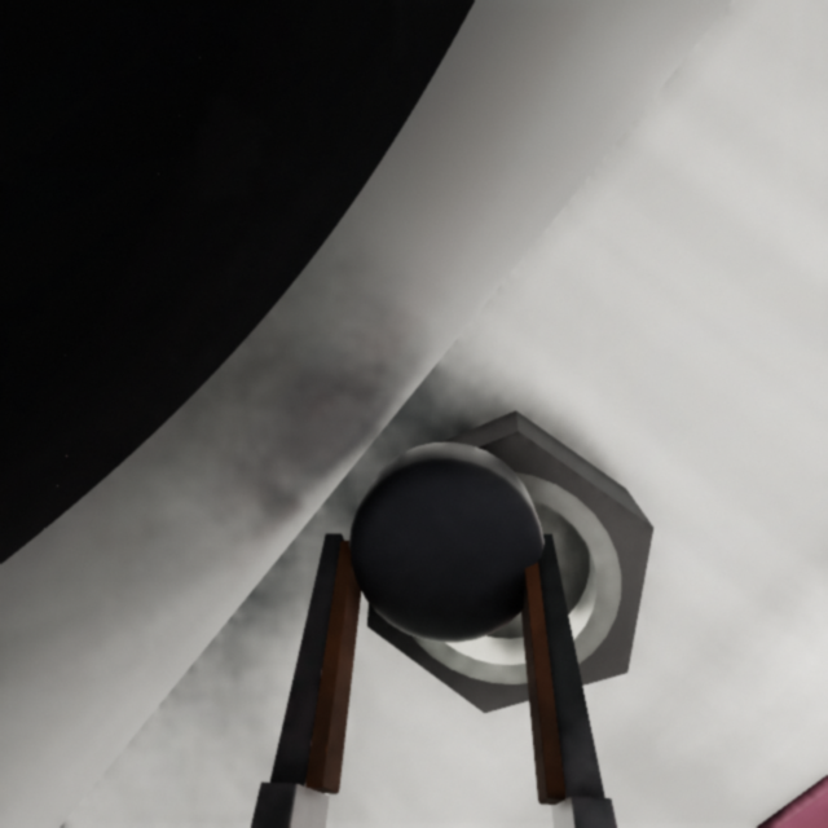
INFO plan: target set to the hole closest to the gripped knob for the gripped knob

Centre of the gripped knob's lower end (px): (447, 524)
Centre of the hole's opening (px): (500, 581)
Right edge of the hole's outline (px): (596, 598)
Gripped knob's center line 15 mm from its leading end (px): (445, 550)
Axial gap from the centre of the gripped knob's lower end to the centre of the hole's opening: 7.2 mm
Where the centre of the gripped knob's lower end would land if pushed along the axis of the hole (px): (450, 513)
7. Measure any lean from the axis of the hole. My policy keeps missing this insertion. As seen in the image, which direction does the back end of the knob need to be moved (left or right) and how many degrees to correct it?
Left, 5 degrees
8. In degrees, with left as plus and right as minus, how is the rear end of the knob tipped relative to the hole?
-5°
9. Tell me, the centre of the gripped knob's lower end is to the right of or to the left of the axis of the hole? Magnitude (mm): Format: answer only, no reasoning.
15.6 mm left
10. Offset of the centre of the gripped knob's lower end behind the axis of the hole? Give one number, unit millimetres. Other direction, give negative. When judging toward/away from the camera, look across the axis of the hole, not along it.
-16.8
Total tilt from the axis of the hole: 5 degrees
